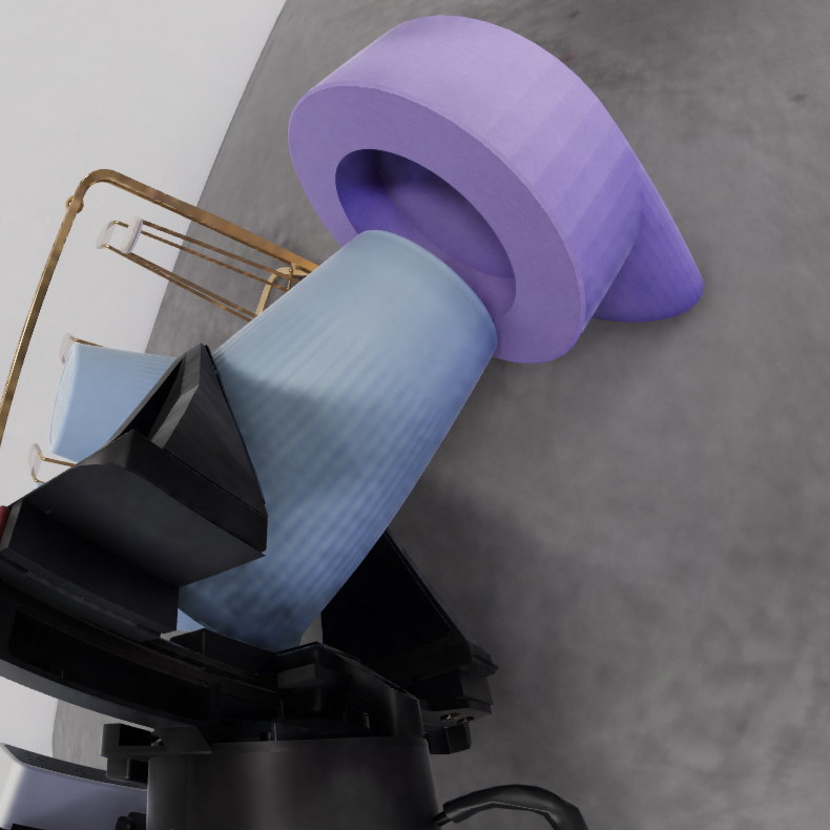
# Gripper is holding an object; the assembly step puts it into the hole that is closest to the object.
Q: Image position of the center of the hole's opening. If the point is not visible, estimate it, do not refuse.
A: (419, 240)

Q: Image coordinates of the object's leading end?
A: (425, 294)

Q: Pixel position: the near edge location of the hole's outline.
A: (456, 190)

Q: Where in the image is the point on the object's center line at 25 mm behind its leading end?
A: (375, 352)

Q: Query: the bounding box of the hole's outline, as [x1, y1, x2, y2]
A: [335, 149, 515, 320]

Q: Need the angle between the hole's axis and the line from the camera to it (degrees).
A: 62.9 degrees

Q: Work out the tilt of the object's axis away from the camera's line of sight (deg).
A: 68.5 degrees

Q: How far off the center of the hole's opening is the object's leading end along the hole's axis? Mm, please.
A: 1.3 mm

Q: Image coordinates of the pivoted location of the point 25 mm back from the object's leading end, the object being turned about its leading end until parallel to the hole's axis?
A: (375, 351)

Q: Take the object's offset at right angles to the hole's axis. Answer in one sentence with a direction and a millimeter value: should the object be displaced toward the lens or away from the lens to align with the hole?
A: It should be displaced 23.5 mm toward the lens.

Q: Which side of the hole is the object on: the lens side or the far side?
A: the far side

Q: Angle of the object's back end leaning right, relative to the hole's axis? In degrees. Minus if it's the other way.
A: 0.7

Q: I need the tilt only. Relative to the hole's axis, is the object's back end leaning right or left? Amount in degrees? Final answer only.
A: Right, 0.7 degrees

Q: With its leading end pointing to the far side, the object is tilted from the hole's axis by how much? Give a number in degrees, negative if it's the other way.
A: -1.4
